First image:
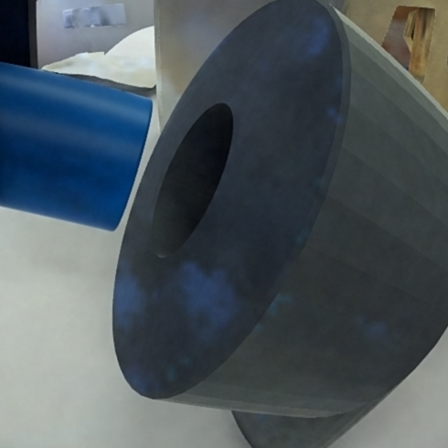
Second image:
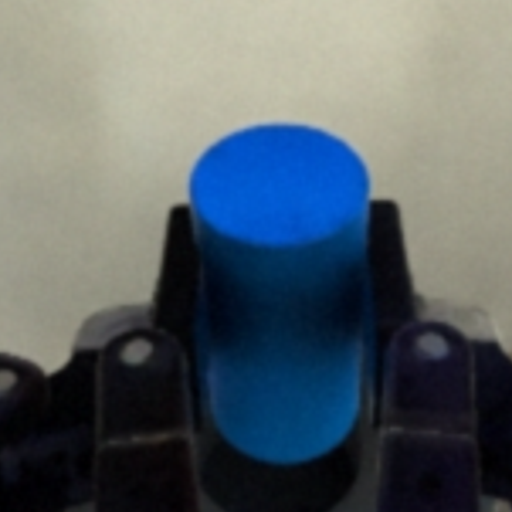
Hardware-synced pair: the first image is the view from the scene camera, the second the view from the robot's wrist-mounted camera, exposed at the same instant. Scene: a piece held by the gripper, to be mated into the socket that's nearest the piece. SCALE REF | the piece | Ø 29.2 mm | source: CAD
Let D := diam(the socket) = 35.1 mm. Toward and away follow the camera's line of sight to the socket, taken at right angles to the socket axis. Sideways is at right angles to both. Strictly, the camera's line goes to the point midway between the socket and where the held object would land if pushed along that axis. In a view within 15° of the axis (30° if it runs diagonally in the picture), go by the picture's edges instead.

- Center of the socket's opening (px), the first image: [186, 177]
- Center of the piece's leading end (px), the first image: [131, 165]
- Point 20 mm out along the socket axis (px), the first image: [97, 142]
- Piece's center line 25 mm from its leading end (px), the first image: [17, 137]
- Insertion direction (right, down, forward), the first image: [0.86, 0.28, 0.43]
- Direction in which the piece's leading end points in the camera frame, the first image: [0.92, 0.20, 0.34]
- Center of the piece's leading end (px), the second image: [285, 399]
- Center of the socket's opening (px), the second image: [276, 443]
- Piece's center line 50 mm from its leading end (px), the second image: [280, 222]
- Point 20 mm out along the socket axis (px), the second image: [275, 395]
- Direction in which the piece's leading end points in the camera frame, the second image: [0.02, 0.75, 0.66]
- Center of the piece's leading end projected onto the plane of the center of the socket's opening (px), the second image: [285, 426]
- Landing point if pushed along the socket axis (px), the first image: [178, 184]
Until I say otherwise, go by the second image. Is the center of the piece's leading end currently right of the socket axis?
Yes
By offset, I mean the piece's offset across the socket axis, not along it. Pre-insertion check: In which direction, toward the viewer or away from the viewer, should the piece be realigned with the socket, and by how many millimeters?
Toward the viewer, 3.8 mm
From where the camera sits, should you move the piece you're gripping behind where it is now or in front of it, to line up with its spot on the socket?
In front
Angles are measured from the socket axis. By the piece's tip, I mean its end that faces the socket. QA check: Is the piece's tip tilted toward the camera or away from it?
The tip is tilted 7.0° toward the camera.
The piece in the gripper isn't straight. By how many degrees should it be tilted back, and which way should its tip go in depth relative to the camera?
7.0°, tip away from the camera
